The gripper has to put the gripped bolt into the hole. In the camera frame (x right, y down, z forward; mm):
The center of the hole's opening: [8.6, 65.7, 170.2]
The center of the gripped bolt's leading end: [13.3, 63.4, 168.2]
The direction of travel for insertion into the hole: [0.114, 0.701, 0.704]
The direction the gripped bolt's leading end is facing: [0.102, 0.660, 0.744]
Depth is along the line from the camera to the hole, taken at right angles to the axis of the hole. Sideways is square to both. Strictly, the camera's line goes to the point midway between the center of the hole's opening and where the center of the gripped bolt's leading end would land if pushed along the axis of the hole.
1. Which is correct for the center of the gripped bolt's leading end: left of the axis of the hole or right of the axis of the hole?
right

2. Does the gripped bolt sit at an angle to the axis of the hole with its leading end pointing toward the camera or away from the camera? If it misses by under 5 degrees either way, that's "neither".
neither

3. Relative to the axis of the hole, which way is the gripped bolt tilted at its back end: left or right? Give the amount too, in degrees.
0 degrees
